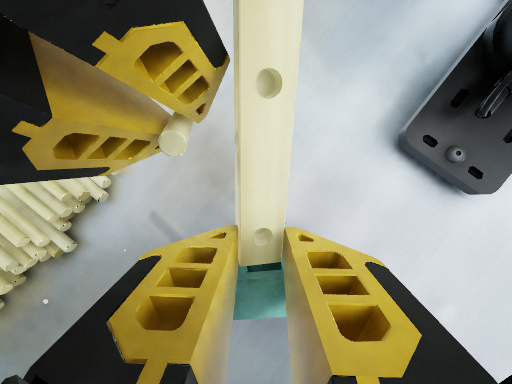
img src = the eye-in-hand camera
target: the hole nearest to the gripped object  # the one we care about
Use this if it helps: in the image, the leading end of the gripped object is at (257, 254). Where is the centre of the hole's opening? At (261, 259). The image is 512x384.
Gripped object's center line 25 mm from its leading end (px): (259, 201)
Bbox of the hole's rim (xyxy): [240, 247, 281, 272]
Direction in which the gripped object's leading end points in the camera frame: [-0.02, 0.91, 0.41]
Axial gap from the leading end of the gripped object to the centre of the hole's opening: 11 mm
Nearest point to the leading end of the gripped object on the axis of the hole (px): (258, 241)
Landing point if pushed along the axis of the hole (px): (260, 273)
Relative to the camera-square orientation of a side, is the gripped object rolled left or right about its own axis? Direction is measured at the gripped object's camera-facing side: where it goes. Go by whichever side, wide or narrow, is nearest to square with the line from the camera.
Right
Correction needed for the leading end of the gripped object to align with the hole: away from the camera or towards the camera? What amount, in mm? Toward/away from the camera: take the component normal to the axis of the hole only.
9 mm away
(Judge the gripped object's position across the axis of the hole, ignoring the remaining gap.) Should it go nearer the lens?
No
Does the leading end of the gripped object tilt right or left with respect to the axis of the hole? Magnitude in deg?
9 deg left
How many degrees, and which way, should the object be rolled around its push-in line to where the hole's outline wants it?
13° clockwise.
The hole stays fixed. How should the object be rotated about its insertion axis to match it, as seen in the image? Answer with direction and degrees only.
clockwise 13 degrees
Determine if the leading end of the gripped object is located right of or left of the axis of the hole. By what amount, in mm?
1 mm left
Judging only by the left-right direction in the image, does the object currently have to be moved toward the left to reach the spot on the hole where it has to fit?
No
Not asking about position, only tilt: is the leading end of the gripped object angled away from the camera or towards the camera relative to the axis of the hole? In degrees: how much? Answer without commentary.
1 deg towards
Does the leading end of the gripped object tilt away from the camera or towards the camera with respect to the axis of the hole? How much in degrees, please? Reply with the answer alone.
1 deg towards
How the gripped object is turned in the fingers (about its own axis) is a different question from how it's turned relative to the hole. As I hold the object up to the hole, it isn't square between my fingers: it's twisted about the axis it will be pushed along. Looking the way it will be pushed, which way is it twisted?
Counterclockwise
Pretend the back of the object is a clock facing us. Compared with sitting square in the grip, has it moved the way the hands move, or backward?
It has moved backward, 13°.
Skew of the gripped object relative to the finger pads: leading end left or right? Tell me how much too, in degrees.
1 deg left
